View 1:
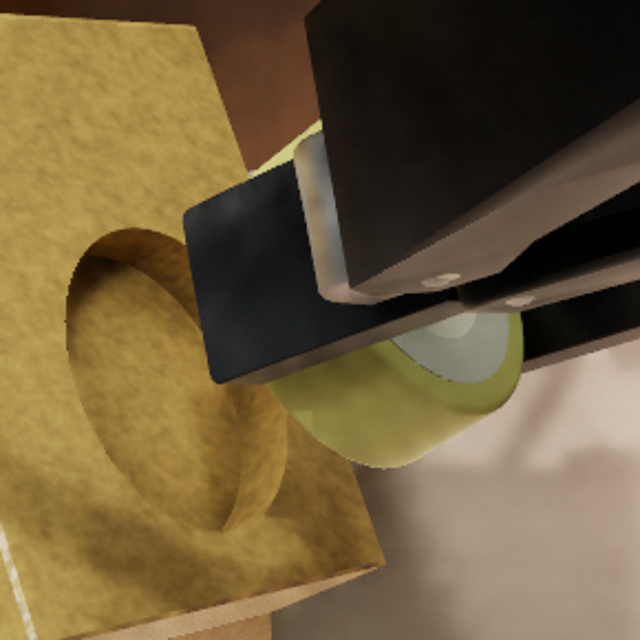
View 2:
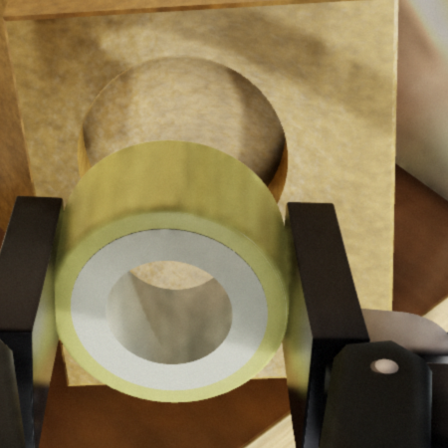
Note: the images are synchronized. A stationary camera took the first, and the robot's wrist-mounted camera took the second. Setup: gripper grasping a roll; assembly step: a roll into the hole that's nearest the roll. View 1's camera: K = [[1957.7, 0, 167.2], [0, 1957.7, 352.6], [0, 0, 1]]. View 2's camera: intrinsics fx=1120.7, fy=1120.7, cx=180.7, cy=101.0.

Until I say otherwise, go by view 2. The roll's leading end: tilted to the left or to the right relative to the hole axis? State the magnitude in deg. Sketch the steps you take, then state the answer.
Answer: Leading end at (173,240)
10 mm back along its center line: (171,284)
If it were straight, that would be at (171,280)
The difference has a component of 0.6 px to the right
At about 6.55 px/mm, that's 0.6 / 6.55 = 0.1 mm
Its tail end leans asin(0.1 / 10) = 1° that way, so its leading end points to the left
=> Left, 1 degree
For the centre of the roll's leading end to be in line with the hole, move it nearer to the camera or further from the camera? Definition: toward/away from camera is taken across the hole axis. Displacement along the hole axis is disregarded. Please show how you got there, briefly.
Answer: View 2: leading end at (173,240), hole at (182,162)
View 1: leading end at (328,320), hole at (180,376)
Let g be the gap along the axis, d the offset away from view 2's camera, and s the offset to the right in view 2
s ≈ -0.9 mm
In view 2 it looks 12.5 mm out along the axis: 0.55 g + 0.83 d = 12.5
In view 1 it looks 2.8 mm across the axis (down is positive): -0.92 d - 0.38 s = 2.8
Solving: g = 26.8 mm, d = -2.7 mm
=> Further
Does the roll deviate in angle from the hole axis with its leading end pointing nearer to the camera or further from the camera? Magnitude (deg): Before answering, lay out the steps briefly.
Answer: If it were straight, the roll would be seen about 38° from end-on
It's seen about 42° from end-on
Its tail end leans 42 - 38 = 4° further from the camera, so its leading end points nearer to the camera
=> Nearer, 4 degrees
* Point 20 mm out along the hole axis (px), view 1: (282,320)
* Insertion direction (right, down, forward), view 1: [-0.64, 0.37, 0.67]
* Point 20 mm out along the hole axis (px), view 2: (179,228)
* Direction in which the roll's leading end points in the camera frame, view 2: [0.02, -0.58, 0.82]
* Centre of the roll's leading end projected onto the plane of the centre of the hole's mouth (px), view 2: (178,149)
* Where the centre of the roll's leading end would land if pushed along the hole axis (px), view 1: (189,395)
